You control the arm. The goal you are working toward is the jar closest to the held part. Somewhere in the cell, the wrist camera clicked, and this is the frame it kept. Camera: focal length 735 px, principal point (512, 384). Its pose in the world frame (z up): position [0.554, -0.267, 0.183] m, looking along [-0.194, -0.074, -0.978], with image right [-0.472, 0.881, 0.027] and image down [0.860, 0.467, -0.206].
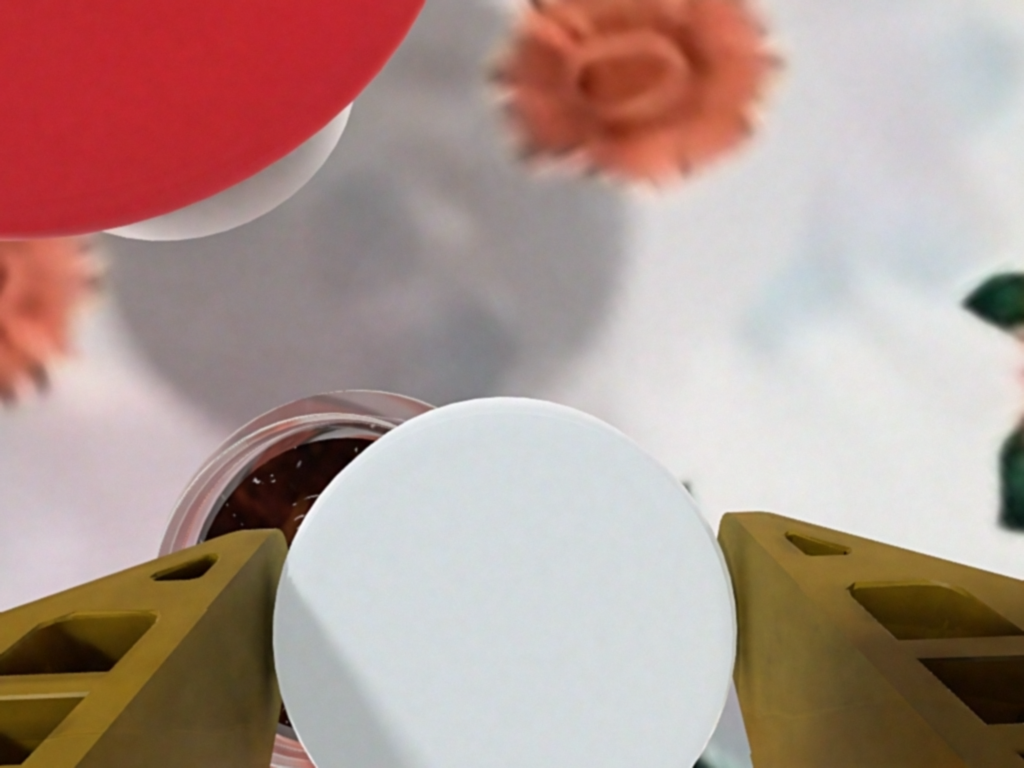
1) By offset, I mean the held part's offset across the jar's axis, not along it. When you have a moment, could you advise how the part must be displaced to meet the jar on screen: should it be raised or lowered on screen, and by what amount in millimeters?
Raised, 2.5 mm
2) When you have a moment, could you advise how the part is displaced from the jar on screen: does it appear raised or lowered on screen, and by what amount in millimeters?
Lowered, 2.5 mm
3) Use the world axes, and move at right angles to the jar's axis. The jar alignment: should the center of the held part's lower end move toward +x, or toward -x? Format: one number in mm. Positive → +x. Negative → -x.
+10.3
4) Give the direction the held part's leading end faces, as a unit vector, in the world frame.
[-0.21, -0.10, -0.97]
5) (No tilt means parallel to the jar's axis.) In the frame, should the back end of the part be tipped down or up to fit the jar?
up
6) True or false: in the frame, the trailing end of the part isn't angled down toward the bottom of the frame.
False
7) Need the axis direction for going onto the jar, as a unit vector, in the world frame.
[0.00, 0.00, -1.00]
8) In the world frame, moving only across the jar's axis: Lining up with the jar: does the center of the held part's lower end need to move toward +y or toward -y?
-y
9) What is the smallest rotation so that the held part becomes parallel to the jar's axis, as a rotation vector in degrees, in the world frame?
[6, -12, 0]
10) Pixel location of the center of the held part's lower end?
(505, 607)
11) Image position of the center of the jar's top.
(324, 584)
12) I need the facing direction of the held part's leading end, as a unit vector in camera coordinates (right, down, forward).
[-0.02, -0.03, 1.00]
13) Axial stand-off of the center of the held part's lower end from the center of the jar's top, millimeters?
Hard to tell from nearly end-on: roughly 7 to 19 mm. A look from the side would help.
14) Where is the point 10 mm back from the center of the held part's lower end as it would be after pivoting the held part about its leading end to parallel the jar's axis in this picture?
(506, 615)
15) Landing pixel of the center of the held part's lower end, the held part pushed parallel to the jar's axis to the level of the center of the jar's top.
(504, 601)
